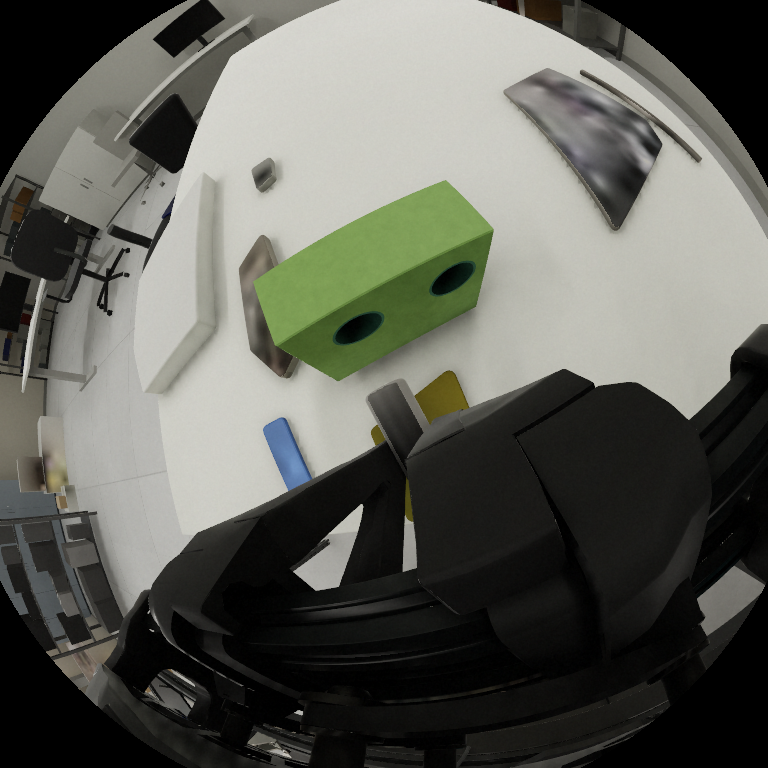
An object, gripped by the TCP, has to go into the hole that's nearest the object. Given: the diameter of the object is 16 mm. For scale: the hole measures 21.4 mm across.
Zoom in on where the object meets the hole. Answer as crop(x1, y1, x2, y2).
crop(250, 280, 470, 500)
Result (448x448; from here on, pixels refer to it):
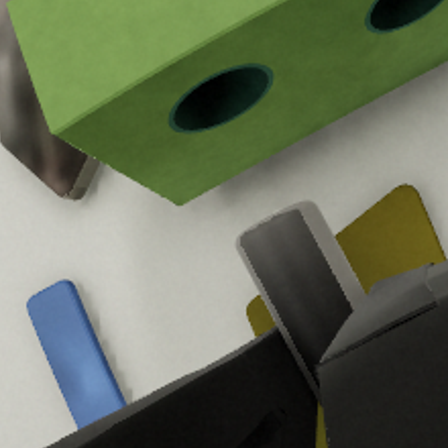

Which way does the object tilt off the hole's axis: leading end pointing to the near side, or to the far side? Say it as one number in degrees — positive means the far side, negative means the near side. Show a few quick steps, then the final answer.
If it were straight, the object would be seen about 77° from end-on
It's seen about 85° from end-on
Its rear end leans 85 - 77 = 8° to the far side, so its leading end points to the near side
Final answer: -8

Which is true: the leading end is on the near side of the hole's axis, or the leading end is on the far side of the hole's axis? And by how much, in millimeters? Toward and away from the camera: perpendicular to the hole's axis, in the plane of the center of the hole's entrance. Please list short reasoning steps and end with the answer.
Leading end at (271, 217), hole at (221, 100)
Gap along the axis ≈ 29.3 mm
Pushed straight in, it lands at (201, 83)
Its miss has a component of 23.9 px to the near side
Scale that way ≈ 2.25 px/mm
Offset = 23.9 / 2.25 = 10.6 mm
Final answer: near side, 10.6 mm

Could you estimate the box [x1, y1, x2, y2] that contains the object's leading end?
[231, 195, 311, 239]

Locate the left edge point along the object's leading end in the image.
(231, 239)

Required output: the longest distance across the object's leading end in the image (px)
91 px

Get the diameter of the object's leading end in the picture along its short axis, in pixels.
8 px

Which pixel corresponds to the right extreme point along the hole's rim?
(268, 76)

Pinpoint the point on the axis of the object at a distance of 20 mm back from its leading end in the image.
(326, 319)

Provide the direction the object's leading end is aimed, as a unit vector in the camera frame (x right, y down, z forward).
[-0.47, -0.88, 0.09]

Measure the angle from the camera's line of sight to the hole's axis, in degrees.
65°

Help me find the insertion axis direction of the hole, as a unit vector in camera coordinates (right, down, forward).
[-0.45, -0.86, 0.24]

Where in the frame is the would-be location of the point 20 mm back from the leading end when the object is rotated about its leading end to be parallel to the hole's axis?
(324, 320)

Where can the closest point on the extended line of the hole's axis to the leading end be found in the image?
(287, 224)
